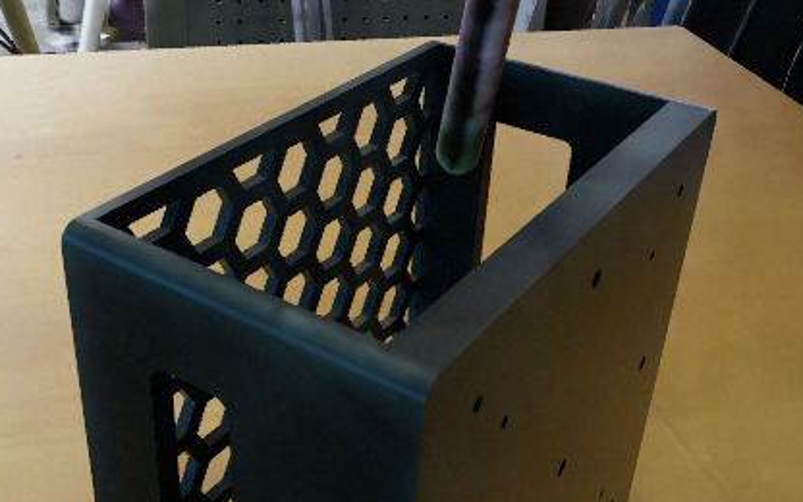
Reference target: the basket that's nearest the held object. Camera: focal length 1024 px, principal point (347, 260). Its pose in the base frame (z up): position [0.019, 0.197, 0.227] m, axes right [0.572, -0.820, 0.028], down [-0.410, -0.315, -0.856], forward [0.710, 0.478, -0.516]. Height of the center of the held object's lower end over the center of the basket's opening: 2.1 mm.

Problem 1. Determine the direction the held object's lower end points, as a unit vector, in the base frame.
[0.36, 0.29, -0.89]

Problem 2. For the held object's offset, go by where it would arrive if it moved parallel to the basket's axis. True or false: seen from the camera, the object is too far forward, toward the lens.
True

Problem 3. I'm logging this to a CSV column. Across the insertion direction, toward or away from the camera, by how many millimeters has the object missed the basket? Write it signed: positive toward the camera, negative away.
7

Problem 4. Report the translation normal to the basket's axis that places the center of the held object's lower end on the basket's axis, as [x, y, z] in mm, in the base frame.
[2.6, 9.9, 0.0]

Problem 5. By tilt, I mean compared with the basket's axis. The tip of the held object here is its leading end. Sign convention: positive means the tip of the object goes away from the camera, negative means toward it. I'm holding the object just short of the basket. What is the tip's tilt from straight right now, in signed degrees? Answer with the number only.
27

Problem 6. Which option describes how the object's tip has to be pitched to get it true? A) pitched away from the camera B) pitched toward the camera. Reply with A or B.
B

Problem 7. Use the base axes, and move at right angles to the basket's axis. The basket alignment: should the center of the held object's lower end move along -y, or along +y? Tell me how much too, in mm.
10 mm +y

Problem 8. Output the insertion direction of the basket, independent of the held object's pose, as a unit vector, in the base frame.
[0.00, 0.00, -1.00]

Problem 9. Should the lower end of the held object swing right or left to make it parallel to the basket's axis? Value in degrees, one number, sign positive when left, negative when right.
-5

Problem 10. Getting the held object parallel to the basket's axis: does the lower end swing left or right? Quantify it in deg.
5° right

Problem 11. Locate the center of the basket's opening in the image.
(420, 152)

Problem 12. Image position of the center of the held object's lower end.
(455, 160)

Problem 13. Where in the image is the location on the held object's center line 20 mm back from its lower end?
(471, 95)

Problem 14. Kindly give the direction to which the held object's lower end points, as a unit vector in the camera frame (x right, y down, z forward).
[-0.05, 0.52, 0.85]

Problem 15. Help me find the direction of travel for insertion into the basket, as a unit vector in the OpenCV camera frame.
[-0.03, 0.86, 0.52]

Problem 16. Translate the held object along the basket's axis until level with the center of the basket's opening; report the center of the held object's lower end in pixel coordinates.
(455, 170)
